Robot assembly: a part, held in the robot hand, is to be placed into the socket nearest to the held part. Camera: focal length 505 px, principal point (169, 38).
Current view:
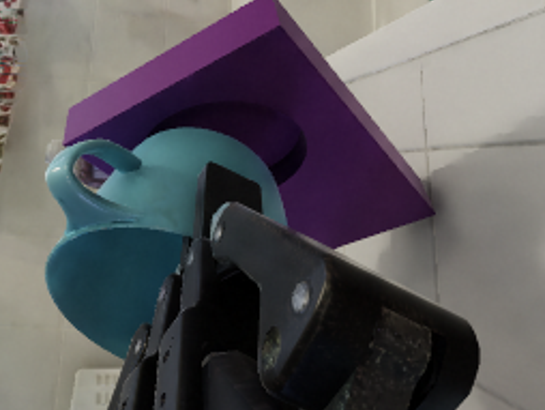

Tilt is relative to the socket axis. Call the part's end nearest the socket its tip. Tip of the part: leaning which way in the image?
Right
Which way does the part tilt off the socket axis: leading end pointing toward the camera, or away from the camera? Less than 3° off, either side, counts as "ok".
away
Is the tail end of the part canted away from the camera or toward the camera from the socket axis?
toward
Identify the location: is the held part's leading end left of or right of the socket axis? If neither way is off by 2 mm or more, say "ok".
left
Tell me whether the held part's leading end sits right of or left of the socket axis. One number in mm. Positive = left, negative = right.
10.7
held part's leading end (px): (202, 177)
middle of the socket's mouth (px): (223, 156)
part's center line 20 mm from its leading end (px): (194, 212)
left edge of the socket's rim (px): (141, 163)
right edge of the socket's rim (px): (307, 149)
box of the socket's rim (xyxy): [141, 101, 306, 201]
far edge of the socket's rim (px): (226, 201)
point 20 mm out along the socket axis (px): (227, 193)
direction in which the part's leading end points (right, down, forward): [0.24, -0.54, 0.81]
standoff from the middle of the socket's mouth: 11.5 mm
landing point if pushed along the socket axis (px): (201, 157)
